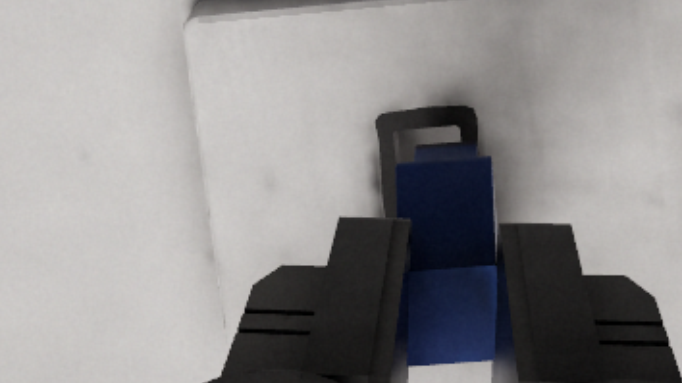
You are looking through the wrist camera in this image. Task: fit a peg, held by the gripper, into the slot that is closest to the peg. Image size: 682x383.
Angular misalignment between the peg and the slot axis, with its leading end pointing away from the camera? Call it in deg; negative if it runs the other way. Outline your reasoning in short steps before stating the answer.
If it were straight, the peg would be seen about 20° from end-on
It's seen about 20° from end-on
Its tail end leans 20 - 20 = 0°
Answer: 0
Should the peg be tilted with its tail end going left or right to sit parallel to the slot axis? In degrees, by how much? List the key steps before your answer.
Leading end at [452, 222]
20 mm back along its center line: [451, 292]
If it were straight, that would be at [453, 294]
The difference has a component of 1.5 px left
At about 10.29 px/mm, that's 1.5 / 10.29 = 0.1 mm
Its tail end leans asin(0.1 / 20) = 0° that way
Answer: 0°
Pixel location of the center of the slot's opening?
[434, 210]
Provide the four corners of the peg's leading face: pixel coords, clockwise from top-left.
[414, 145], [476, 140], [490, 297], [429, 302]
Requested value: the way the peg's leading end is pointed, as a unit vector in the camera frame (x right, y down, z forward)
[0.01, -0.26, 0.97]
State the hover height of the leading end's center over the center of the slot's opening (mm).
3.8
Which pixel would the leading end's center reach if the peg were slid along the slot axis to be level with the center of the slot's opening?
[452, 210]
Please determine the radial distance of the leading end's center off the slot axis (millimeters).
2.1
